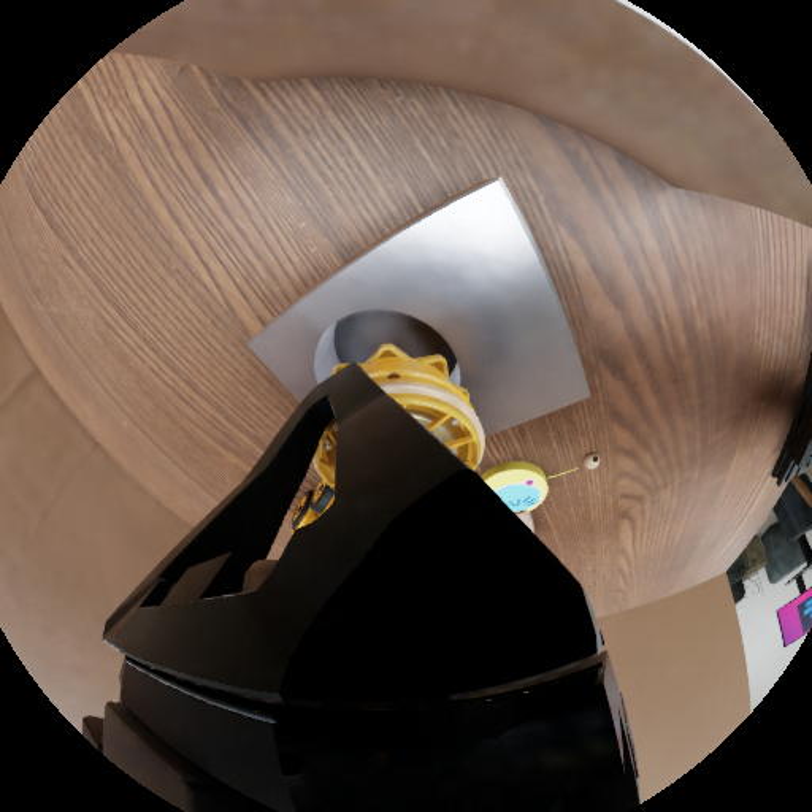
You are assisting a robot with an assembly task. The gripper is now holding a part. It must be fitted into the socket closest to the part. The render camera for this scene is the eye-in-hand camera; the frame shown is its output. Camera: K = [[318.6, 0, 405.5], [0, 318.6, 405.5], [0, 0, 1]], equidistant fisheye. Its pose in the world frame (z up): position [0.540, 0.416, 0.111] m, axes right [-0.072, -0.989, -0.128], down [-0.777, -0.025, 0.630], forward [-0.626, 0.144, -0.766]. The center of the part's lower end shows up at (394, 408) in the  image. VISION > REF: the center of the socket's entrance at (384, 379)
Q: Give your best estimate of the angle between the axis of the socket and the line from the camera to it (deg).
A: 36°
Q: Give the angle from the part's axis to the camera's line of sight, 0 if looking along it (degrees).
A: 41°
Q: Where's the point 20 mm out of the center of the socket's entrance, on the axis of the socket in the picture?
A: (372, 416)
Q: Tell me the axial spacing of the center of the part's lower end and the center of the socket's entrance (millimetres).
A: 8.7 mm
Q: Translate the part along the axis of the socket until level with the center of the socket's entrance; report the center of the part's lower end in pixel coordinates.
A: (397, 393)
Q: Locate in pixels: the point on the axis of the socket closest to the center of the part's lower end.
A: (379, 394)
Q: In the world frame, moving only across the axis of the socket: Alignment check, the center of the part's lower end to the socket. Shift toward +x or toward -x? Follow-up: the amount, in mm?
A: +x, 5.9 mm
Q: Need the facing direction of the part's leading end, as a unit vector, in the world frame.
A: [0.04, 0.18, -0.98]
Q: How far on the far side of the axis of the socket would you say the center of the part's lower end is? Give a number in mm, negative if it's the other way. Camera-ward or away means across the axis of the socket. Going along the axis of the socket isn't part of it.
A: 4.2
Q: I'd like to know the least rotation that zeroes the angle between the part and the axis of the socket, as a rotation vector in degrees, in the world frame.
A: [-10, 2, 0]
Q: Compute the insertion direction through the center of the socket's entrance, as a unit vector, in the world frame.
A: [0.00, 0.00, -1.00]
